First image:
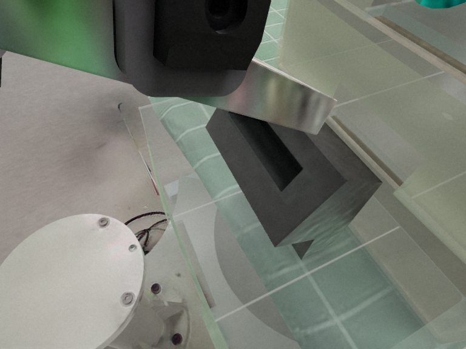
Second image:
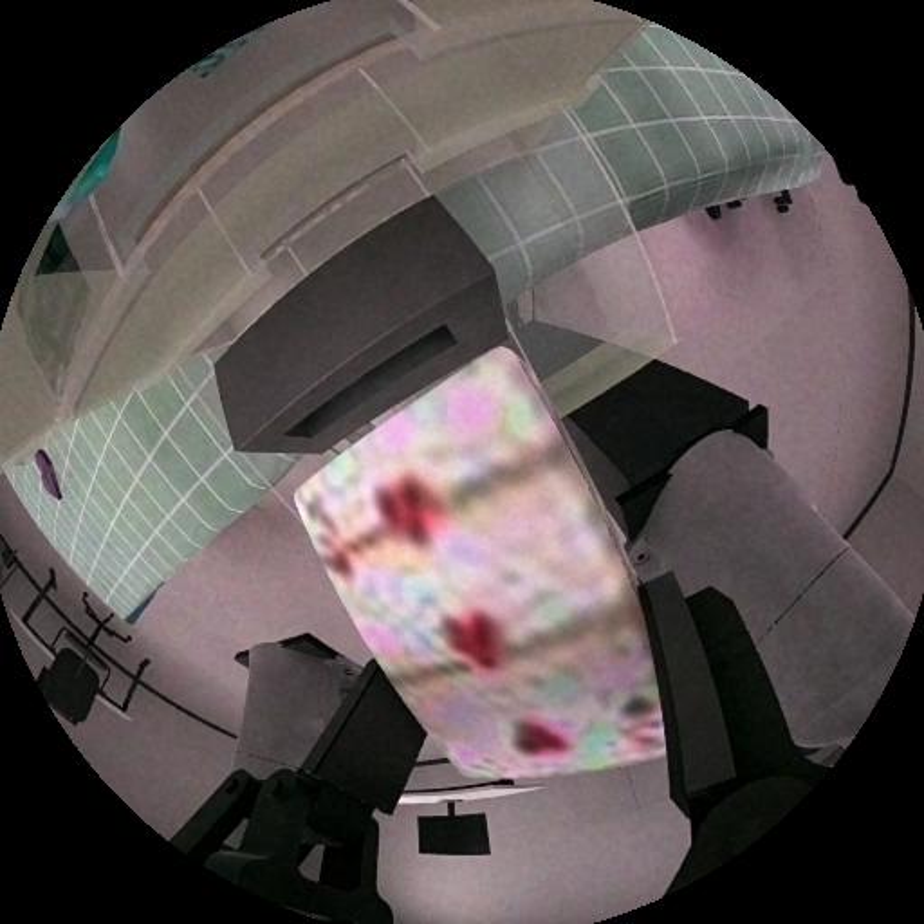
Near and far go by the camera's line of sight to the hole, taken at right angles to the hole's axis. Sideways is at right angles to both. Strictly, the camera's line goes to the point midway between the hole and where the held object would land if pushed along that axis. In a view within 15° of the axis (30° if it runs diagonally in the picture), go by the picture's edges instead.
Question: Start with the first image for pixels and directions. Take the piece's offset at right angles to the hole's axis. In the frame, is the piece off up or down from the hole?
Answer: up

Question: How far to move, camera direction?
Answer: 24.4 mm away from the camera.

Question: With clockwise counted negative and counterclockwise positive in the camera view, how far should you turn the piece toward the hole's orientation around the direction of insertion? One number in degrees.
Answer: -13°
